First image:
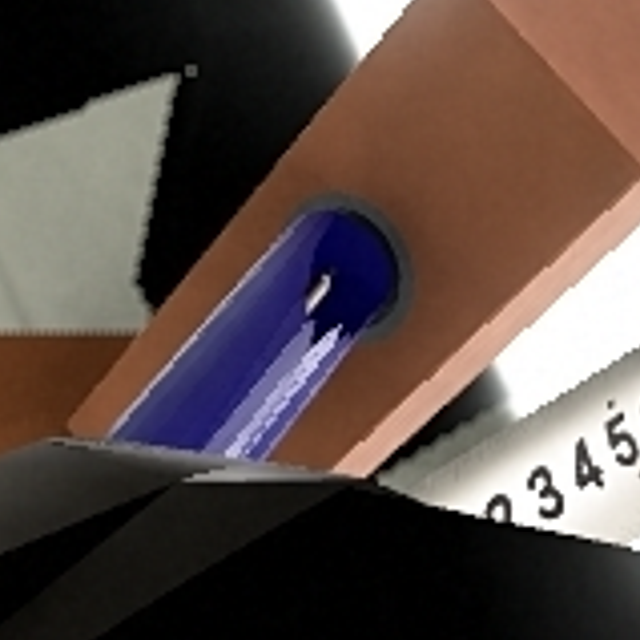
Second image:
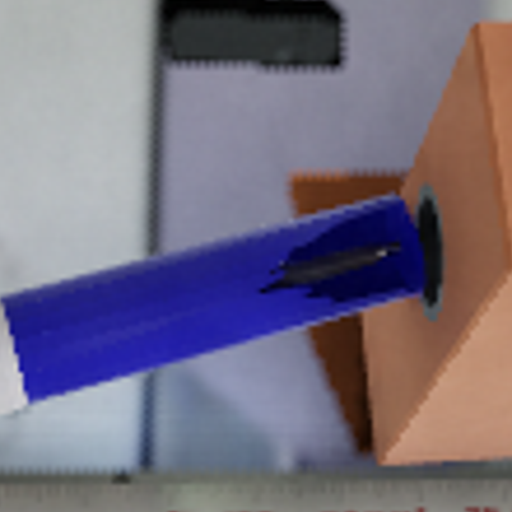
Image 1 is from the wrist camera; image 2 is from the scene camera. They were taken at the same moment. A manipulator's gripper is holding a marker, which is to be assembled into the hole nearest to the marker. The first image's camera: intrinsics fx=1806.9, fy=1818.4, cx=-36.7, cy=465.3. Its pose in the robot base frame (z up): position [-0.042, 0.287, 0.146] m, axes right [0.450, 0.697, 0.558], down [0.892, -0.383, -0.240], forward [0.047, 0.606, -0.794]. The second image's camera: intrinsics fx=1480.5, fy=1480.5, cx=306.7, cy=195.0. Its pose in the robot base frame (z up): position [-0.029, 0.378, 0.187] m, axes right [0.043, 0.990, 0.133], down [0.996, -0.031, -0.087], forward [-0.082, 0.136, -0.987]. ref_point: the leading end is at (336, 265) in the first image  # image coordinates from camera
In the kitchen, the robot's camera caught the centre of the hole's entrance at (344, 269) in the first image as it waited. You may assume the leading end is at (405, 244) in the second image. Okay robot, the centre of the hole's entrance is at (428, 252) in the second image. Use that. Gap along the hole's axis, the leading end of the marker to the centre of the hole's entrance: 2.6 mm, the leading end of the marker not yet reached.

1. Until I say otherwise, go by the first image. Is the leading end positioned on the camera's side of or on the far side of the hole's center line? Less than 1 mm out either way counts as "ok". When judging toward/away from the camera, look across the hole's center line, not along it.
Camera's side
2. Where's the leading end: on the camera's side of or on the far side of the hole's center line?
Camera's side
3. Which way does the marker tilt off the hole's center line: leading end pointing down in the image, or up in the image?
Up
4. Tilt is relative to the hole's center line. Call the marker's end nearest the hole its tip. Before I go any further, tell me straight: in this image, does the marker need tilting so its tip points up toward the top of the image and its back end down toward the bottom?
No
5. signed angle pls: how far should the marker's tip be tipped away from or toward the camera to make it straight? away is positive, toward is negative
-4.5°
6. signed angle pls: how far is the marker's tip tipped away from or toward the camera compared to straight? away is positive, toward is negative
+4.5°
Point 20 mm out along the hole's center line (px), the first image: (199, 350)
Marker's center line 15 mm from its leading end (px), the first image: (260, 356)
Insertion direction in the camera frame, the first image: [0.70, -0.38, 0.61]
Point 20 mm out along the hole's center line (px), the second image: (223, 259)
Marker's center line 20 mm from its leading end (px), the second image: (206, 298)
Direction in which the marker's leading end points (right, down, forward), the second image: [0.94, -0.24, 0.24]
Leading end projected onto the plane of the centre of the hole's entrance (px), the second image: (431, 243)
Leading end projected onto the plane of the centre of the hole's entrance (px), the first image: (353, 255)
